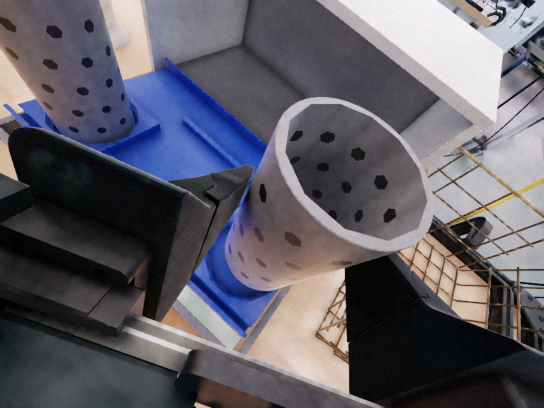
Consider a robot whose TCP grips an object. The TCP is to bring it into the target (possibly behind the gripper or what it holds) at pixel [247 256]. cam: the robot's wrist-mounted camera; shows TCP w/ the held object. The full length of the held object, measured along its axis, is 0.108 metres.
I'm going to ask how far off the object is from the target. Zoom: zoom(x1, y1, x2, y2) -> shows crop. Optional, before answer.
zoom(190, 90, 460, 360)
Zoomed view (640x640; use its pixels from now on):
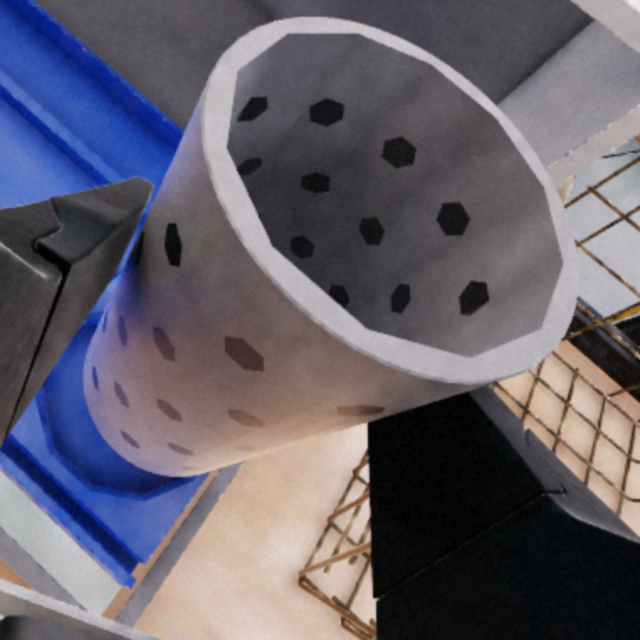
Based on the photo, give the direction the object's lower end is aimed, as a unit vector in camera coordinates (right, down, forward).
[-0.31, 0.43, 0.84]
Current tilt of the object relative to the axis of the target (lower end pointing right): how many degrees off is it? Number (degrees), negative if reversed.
0
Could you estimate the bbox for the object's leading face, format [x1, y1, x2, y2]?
[83, 292, 262, 476]
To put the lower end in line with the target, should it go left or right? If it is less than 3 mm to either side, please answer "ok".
Left
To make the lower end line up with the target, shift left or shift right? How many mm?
7.1 mm left
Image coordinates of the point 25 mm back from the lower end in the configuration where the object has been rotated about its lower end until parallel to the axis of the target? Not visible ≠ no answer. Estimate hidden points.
[203, 352]
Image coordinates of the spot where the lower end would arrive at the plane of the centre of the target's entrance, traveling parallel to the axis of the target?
[157, 395]
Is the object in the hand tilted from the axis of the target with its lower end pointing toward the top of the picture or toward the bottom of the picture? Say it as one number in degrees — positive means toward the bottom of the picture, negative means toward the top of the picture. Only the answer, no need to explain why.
0
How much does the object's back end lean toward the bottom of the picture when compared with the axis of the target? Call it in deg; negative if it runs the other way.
0
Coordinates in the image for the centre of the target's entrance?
[137, 395]
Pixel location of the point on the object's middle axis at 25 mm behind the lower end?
[203, 353]
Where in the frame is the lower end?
[177, 377]
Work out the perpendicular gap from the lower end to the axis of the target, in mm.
7.1
